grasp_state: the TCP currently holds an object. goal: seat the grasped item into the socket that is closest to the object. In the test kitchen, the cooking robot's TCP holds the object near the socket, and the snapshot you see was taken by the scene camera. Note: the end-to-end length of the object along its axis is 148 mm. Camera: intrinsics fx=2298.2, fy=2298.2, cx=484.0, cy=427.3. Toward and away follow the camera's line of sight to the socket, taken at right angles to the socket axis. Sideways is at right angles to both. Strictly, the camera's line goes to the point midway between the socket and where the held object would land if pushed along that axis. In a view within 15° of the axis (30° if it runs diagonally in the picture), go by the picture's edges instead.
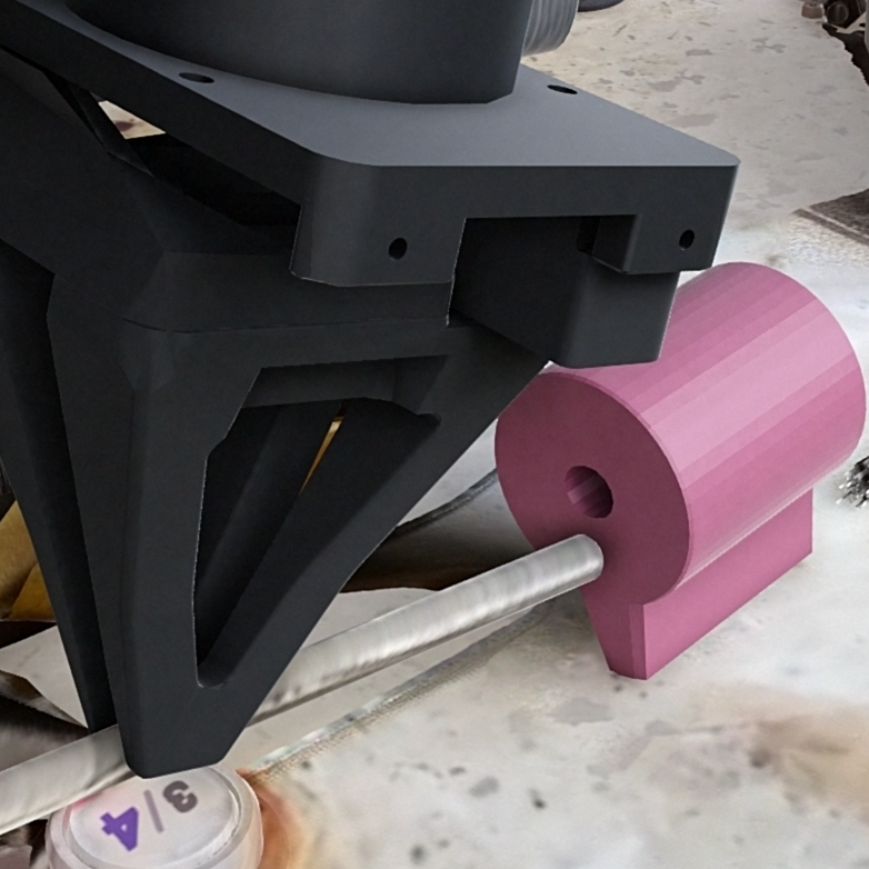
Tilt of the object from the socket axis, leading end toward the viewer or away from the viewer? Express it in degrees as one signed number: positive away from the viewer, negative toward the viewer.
-2
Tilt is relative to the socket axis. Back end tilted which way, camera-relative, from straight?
Away from the camera.
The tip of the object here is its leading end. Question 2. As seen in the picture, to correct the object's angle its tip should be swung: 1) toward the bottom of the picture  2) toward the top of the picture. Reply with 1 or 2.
2
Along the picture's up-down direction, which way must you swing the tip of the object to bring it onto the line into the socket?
Upward
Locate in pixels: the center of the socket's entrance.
(588, 492)
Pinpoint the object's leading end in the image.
(592, 554)
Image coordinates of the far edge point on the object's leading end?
(580, 562)
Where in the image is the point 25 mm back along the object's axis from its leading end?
(470, 603)
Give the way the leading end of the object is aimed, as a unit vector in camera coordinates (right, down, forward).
[0.77, -0.27, 0.57]
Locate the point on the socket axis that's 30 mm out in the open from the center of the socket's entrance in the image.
(462, 577)
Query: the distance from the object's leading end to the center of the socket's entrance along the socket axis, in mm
3
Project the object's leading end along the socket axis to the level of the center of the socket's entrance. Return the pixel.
(606, 544)
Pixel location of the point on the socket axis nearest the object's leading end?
(574, 501)
